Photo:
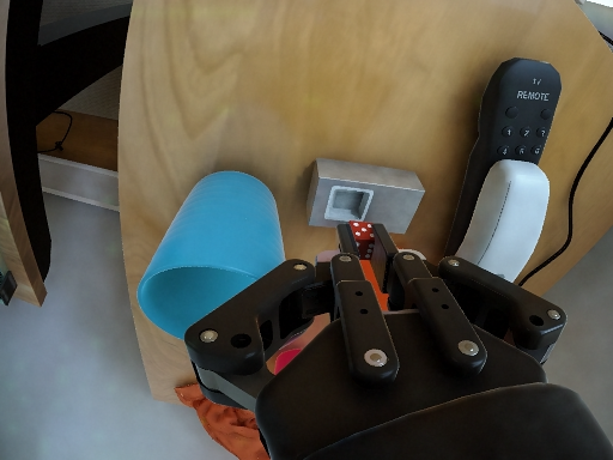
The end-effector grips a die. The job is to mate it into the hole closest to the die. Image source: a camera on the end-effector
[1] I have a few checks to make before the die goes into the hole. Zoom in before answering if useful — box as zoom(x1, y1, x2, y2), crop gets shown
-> zoom(290, 150, 410, 270)
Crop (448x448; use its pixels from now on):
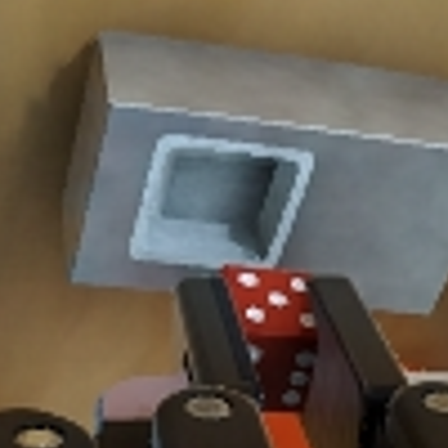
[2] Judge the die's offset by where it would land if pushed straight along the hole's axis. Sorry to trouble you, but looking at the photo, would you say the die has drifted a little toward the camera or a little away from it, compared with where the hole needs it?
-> away
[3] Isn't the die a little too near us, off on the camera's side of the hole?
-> No
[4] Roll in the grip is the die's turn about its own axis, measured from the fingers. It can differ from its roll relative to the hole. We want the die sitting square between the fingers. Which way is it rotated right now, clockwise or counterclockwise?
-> Right now it's rotated clockwise, by 7°.
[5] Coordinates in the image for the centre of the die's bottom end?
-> [259, 305]
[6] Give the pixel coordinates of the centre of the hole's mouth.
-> [220, 206]
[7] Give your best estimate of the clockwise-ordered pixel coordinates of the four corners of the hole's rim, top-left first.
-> [169, 144], [302, 160], [265, 263], [140, 251]
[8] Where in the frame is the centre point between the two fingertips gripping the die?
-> [258, 340]
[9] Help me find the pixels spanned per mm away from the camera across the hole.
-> 4.9
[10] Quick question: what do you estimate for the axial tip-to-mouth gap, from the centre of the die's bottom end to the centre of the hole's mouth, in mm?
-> 17.8
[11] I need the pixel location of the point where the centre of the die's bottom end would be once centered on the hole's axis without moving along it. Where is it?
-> [238, 283]
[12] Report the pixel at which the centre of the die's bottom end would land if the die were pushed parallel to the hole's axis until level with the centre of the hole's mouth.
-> [239, 228]
